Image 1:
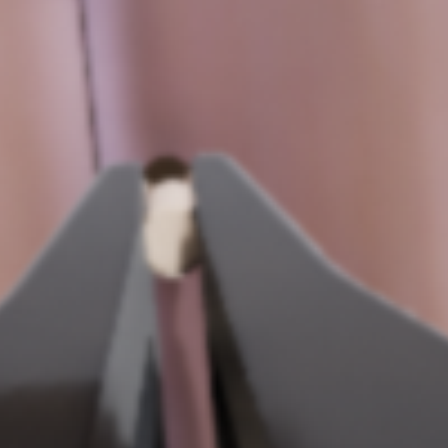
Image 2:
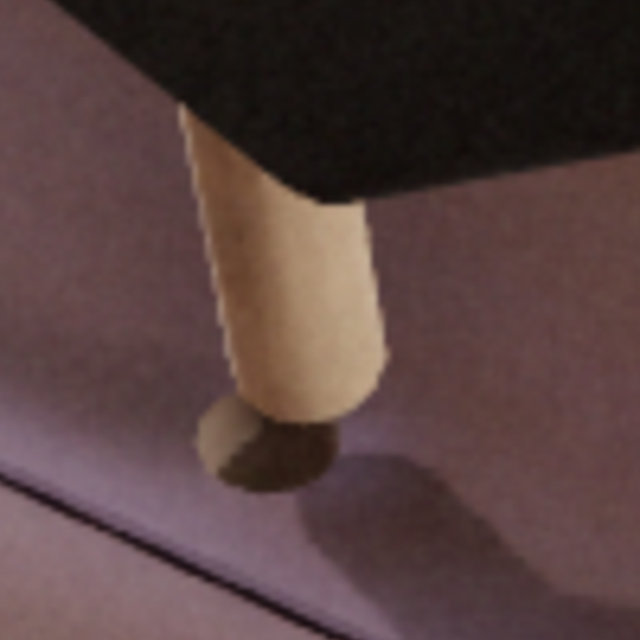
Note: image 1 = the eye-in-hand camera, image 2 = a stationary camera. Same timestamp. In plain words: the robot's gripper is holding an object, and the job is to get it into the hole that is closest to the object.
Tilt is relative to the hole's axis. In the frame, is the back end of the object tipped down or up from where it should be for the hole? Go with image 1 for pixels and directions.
up
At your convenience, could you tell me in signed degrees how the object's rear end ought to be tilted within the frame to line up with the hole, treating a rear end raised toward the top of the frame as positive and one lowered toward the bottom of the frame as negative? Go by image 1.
-6°
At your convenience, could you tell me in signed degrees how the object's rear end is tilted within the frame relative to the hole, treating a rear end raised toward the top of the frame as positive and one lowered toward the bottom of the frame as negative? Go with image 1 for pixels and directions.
+6°
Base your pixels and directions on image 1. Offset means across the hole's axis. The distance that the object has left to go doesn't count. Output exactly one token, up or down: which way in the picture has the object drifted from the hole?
down
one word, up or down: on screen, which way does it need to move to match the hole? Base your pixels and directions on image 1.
up
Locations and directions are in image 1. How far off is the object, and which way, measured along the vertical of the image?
2 mm toward the bottom
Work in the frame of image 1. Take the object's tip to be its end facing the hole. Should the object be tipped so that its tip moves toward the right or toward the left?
Its tip should move toward the left.
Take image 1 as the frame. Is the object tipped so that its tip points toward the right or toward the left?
Its tip points toward the right.
